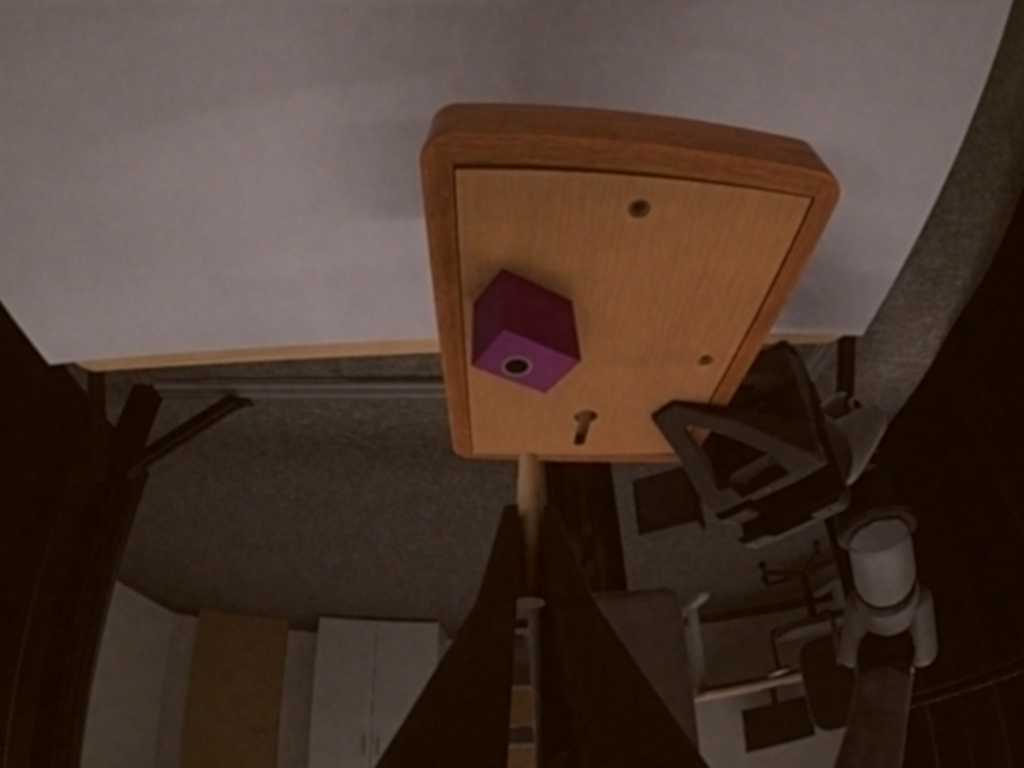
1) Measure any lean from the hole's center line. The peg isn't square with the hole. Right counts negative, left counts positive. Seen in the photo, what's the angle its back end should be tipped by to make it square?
-3°
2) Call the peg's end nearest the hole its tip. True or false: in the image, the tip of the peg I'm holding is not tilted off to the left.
True
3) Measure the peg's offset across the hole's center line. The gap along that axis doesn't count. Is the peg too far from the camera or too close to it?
Too far from the camera, by 6.0 mm.
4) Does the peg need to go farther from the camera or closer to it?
Closer to the camera, by 6.0 mm.
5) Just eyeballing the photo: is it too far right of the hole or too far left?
It's too far right.
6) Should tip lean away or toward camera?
toward
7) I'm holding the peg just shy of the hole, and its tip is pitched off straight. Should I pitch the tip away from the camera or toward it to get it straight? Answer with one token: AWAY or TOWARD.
TOWARD
